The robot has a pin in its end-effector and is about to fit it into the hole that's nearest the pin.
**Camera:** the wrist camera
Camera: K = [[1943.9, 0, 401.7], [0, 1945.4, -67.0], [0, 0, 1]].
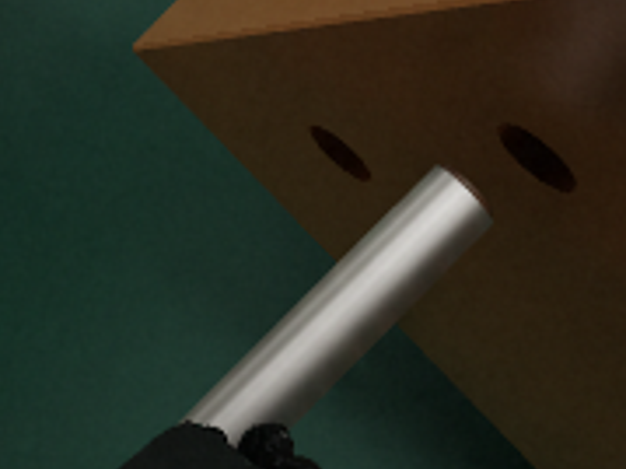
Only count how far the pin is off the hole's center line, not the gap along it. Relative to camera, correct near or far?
Far
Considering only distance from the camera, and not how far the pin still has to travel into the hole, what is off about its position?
It is too close to the camera
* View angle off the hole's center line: 71.2°
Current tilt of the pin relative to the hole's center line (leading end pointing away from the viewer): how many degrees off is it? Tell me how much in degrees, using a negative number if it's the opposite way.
-9.8
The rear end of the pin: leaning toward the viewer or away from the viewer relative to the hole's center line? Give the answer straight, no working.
Away
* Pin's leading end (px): (470, 188)
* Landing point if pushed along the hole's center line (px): (524, 124)
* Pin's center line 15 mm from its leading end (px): (330, 329)
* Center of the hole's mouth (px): (536, 158)
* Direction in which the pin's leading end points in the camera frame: [0.71, -0.68, 0.19]
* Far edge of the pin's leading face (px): (467, 193)
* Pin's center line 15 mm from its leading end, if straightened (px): (343, 337)
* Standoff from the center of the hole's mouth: 6.8 mm
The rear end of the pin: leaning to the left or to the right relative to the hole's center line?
Left
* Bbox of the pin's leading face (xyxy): [441, 160, 498, 217]
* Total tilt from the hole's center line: 10.8°
